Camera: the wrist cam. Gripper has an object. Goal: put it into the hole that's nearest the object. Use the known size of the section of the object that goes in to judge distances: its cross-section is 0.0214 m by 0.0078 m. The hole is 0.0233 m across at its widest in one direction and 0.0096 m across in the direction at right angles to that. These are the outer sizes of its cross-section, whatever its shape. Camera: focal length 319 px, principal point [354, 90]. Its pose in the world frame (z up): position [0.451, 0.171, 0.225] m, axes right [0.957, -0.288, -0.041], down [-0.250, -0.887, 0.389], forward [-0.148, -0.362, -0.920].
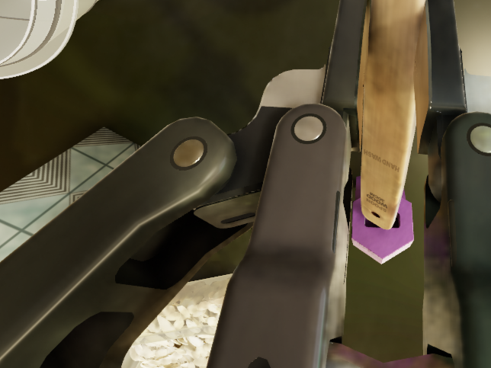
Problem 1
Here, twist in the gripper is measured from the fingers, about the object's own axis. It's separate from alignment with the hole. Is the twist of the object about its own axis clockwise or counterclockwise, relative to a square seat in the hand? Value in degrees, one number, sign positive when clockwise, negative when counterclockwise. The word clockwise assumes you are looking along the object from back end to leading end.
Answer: +26

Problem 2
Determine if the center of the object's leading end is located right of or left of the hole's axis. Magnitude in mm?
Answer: Left, 3.0 mm

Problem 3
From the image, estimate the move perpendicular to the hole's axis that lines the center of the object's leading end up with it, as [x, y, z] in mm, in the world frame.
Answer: [2.9, -0.7, -0.1]

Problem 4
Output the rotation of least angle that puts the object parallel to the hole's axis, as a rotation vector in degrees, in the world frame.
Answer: [4, -1, 0]
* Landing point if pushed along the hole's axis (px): [377, 220]

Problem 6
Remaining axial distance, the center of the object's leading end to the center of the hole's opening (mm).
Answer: Hard to tell when looking along the axis: probably 0 to 10 mm. A look from the side would help.
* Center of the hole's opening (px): [382, 219]
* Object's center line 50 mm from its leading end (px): [380, 190]
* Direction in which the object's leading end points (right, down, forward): [0.03, 0.62, 0.78]
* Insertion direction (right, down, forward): [0.04, 0.57, 0.82]

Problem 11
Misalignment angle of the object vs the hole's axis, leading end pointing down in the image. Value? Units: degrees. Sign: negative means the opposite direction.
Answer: +4
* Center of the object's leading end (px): [377, 219]
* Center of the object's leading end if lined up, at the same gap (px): [382, 219]

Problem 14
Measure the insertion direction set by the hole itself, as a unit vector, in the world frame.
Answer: [-0.22, -0.81, -0.54]
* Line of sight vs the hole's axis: 13°

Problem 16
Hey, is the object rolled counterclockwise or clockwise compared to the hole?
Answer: Clockwise

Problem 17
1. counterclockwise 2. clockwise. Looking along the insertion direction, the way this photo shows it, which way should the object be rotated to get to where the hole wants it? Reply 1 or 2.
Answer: 1

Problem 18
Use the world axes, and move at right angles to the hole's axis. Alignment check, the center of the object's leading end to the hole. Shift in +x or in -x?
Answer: +x
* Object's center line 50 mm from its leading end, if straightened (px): [379, 197]

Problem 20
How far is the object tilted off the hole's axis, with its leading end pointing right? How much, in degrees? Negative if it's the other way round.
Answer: -1

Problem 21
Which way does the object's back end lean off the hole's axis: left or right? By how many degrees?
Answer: Right, 1°
